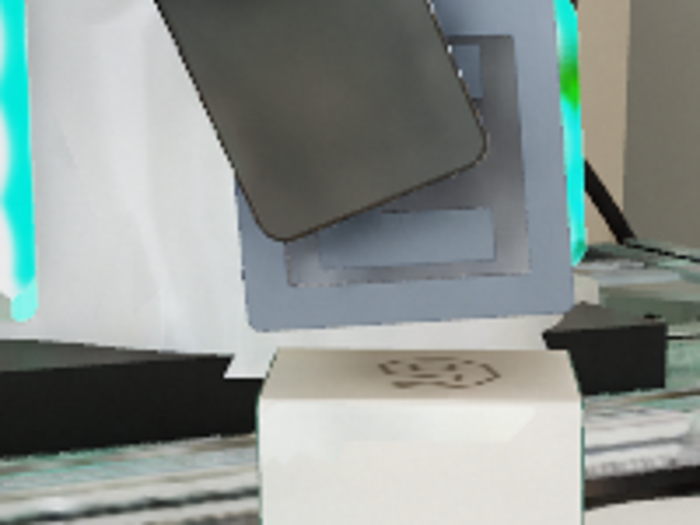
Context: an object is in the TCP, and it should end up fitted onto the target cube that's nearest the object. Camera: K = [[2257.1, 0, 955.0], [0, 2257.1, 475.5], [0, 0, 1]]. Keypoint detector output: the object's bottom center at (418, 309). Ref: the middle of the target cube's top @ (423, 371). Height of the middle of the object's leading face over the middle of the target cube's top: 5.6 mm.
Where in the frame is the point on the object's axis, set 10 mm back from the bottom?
(410, 210)
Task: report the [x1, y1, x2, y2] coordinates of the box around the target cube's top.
[252, 342, 586, 402]
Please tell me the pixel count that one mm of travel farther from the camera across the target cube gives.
1.8
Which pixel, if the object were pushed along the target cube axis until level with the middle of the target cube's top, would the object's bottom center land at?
(418, 365)
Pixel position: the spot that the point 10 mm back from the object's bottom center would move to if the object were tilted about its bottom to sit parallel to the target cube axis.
(419, 210)
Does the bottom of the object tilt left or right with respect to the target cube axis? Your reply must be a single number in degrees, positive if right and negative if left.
5
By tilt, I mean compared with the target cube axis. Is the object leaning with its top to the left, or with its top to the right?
Top to the left
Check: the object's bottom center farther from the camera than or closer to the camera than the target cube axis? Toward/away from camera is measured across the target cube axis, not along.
farther
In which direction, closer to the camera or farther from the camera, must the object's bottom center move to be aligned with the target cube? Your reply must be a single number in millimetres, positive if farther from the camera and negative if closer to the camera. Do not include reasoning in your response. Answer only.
-3.2
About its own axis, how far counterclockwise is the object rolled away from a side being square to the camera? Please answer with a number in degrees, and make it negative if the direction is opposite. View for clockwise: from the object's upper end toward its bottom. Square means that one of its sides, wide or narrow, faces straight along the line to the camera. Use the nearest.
-2
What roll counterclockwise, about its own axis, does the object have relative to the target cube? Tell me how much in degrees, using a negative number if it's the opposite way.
-1
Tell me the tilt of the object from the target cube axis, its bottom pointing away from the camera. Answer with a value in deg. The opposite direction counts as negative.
-4
